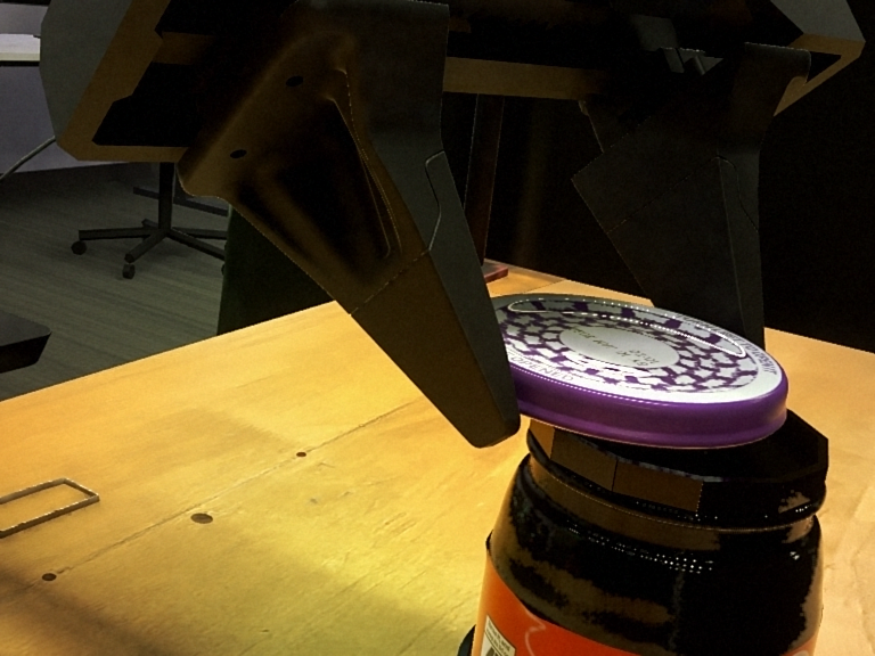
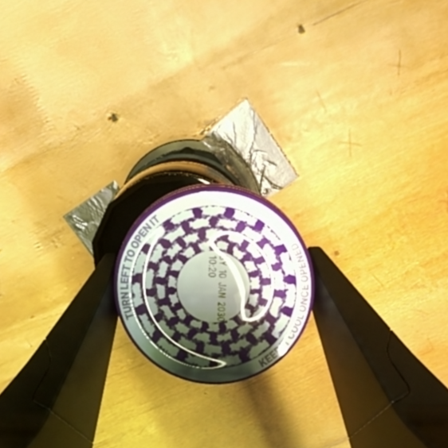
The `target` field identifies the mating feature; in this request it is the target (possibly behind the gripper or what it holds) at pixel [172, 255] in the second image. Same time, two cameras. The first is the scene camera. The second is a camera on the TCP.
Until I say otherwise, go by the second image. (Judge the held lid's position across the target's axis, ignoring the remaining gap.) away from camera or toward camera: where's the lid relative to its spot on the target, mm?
away from camera, 4.6 mm
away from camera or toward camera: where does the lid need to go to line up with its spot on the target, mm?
toward camera, 4.6 mm
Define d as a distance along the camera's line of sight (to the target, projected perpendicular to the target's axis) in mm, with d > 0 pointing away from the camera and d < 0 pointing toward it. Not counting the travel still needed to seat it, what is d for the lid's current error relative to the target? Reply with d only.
4.6
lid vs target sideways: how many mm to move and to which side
15.6 mm, left
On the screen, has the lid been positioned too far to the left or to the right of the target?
It has been positioned too far to the right.
